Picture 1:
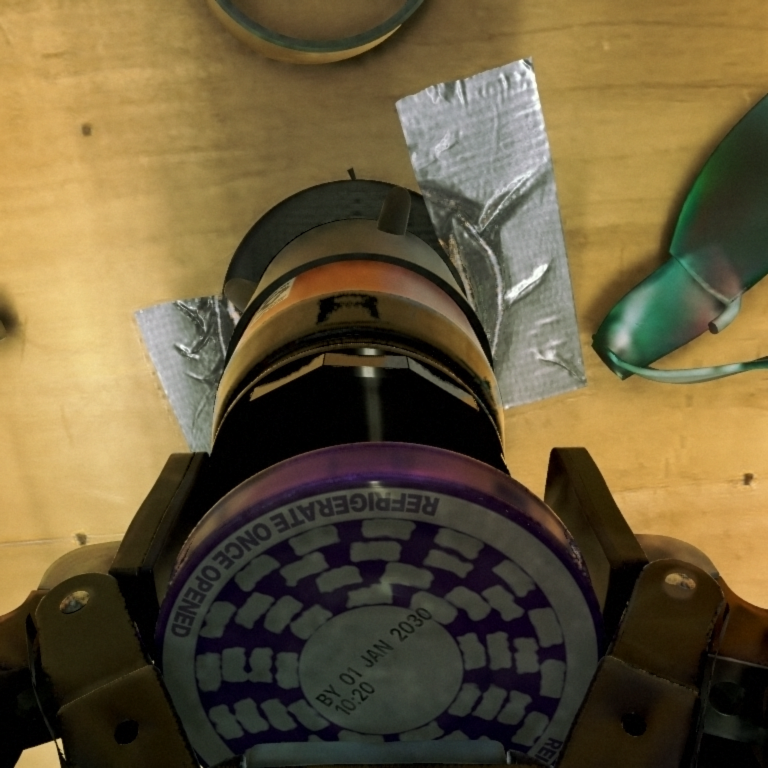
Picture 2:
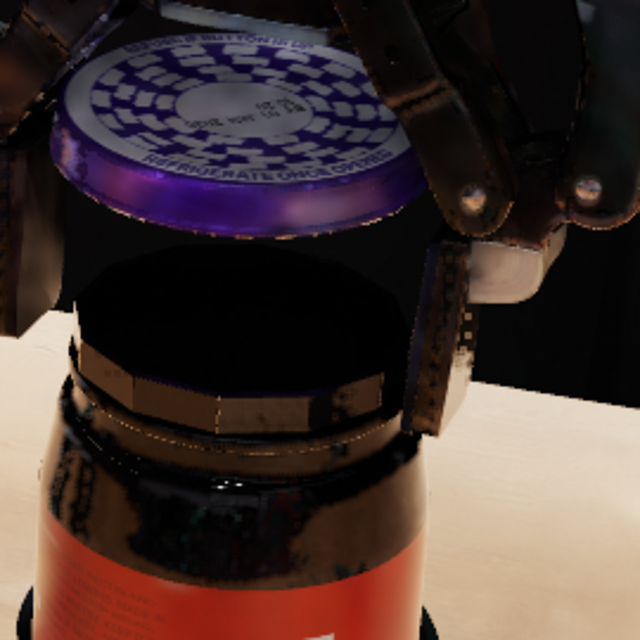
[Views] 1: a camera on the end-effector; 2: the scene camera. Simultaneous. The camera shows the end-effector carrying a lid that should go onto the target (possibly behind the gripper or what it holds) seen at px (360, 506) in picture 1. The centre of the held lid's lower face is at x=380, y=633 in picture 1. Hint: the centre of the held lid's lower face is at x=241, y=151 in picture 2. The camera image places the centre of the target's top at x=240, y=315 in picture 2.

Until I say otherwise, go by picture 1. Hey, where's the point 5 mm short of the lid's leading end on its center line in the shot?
x=380, y=656
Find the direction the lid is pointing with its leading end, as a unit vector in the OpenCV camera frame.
[-0.01, -0.34, 0.94]
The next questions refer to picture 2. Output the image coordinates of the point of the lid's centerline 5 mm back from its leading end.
x=242, y=125
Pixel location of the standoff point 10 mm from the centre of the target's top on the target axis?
x=243, y=265
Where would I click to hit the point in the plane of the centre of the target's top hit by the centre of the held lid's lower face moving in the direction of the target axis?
x=232, y=300
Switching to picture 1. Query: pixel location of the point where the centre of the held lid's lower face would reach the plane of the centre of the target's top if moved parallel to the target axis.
x=376, y=527
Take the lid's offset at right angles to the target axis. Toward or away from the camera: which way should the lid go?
Toward the camera
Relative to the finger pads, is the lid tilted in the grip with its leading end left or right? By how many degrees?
0°
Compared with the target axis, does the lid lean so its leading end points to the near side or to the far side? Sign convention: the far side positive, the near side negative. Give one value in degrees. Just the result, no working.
+1
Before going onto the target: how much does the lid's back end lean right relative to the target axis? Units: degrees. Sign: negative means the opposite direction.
-1
